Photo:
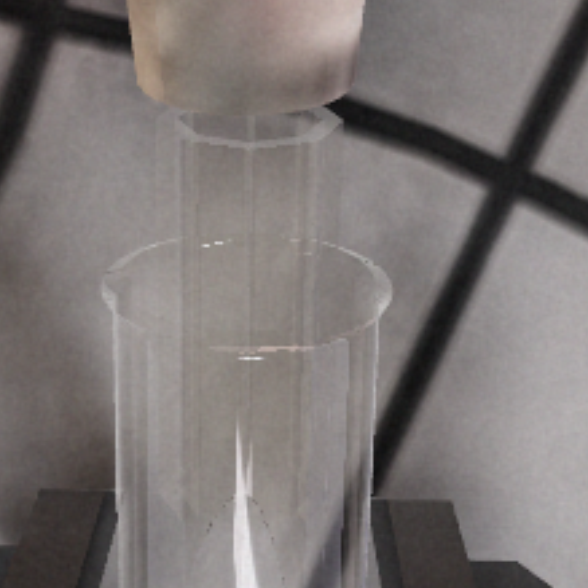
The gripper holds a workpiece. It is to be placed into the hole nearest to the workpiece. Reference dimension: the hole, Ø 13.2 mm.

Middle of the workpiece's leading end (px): (249, 119)
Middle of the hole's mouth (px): (246, 82)
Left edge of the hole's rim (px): (147, 83)
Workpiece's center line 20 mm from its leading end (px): (245, 379)
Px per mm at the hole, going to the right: 14.7
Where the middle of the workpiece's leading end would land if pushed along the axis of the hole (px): (249, 75)
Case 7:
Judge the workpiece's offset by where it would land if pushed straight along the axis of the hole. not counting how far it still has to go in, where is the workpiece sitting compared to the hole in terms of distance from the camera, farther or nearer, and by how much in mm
farther, 1.6 mm
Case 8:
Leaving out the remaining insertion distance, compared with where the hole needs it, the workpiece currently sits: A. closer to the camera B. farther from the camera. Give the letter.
B
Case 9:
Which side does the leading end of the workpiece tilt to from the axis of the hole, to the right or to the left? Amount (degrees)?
1° right
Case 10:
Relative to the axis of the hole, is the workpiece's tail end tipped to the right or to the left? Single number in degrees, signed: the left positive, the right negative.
1
